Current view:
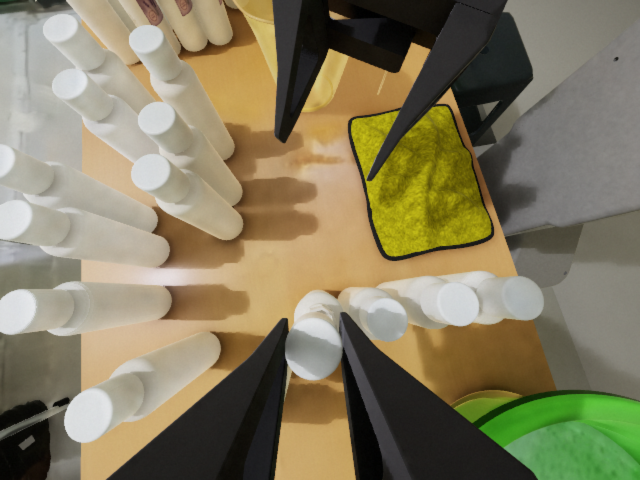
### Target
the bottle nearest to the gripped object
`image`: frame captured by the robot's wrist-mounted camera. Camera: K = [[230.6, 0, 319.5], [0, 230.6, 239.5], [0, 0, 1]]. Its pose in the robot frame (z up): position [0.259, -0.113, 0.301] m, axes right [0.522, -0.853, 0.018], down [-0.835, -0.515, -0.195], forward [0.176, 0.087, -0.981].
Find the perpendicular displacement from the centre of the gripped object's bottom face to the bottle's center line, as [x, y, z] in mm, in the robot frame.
[4.6, -1.1, 0.0]

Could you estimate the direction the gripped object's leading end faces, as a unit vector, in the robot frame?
[0.00, -0.01, -1.00]

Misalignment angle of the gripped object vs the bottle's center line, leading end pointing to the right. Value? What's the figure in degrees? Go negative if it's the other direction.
0

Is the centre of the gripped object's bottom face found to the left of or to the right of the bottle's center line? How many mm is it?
left, 3.3 mm

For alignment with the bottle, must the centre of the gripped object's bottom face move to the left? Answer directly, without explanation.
no

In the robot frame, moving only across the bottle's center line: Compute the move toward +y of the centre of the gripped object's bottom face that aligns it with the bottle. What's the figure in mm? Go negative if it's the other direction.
-1.1

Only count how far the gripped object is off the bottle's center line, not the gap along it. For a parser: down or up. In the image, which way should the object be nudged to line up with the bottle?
up

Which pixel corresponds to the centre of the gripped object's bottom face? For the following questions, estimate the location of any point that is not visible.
x=314, y=337

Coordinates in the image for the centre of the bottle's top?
x=320, y=324

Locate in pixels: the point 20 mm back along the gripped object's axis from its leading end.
x=313, y=347

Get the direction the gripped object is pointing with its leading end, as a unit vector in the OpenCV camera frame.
[-0.01, 0.20, 0.98]

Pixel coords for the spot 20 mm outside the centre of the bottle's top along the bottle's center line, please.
x=320, y=331

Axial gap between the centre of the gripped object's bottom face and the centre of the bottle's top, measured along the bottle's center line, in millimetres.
Can't tell exactly when looking along the axis: about 12 to 27 mm. A look from the side would help.

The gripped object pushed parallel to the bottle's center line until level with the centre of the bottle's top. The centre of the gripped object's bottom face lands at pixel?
x=314, y=330

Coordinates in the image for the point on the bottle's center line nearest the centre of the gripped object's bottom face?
x=320, y=330
